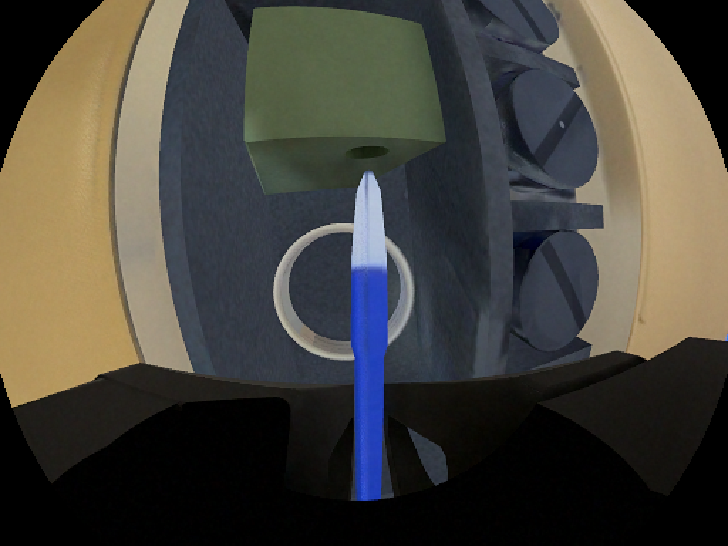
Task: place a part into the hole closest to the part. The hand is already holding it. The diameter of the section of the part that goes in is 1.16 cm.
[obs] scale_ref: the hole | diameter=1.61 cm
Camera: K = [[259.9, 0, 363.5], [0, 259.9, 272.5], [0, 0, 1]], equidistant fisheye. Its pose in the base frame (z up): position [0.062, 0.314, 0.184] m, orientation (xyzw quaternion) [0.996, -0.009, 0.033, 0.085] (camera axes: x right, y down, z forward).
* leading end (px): [368, 172]
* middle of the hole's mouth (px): [366, 152]
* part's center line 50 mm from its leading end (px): [369, 314]
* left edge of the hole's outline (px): [343, 155]
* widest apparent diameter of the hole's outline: 45 px
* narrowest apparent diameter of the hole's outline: 12 px
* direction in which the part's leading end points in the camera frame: [0.00, -0.99, 0.11]
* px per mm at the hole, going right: 2.8
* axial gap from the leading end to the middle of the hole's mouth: 6.7 mm
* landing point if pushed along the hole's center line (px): [367, 154]

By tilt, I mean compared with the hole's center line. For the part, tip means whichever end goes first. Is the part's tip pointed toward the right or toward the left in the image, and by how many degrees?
Toward the right, 4°

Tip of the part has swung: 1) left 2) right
2

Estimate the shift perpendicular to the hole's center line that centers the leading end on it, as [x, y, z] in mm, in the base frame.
[-0.3, 0.0, 2.5]

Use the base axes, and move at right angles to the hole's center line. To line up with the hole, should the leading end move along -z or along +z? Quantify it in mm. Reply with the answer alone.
+z, 2.5 mm

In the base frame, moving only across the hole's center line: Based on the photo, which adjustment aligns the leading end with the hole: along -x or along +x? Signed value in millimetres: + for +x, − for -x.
-0.3

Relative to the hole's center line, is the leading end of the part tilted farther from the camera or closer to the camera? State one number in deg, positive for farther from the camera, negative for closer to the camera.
17
